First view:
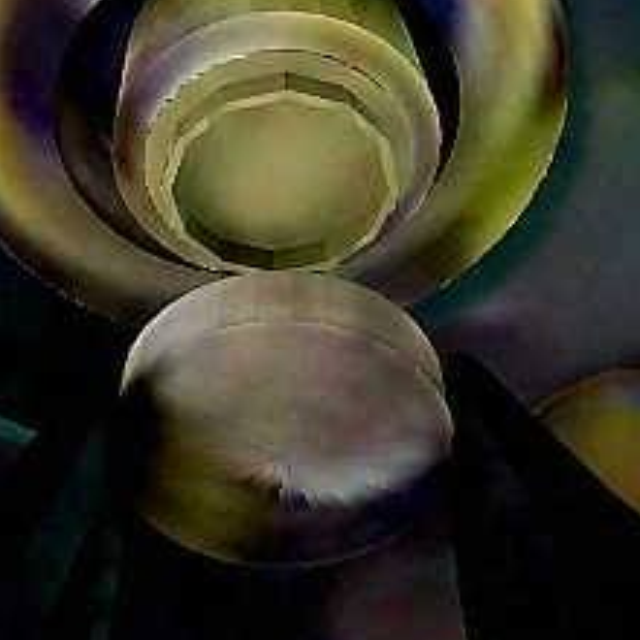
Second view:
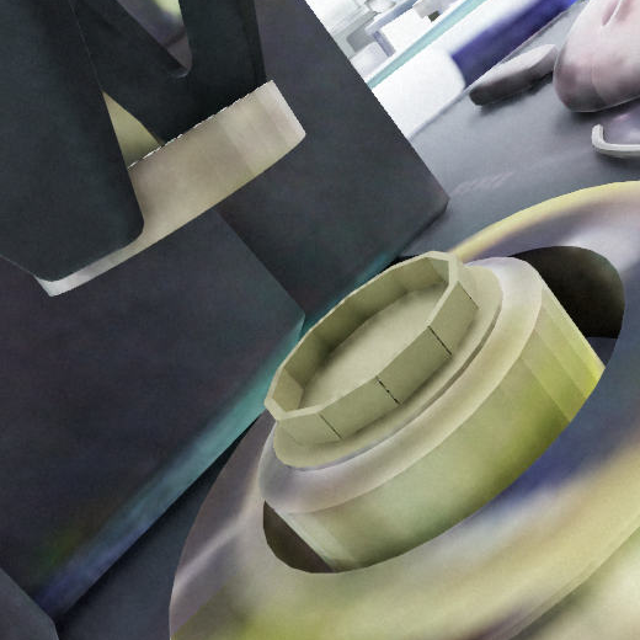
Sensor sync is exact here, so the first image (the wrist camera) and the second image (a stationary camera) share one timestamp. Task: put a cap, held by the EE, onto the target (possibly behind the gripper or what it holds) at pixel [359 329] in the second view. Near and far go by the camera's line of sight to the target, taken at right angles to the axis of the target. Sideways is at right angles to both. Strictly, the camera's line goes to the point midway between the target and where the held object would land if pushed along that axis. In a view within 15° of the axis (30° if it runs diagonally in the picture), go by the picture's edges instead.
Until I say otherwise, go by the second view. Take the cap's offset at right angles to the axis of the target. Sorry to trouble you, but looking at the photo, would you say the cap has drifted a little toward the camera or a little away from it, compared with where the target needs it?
away

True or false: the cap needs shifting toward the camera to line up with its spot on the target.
True

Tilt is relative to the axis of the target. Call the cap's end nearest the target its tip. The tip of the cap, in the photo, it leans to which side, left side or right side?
left

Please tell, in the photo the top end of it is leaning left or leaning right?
right

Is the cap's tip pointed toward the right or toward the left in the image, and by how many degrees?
Toward the left, 6°

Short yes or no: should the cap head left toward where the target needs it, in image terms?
No
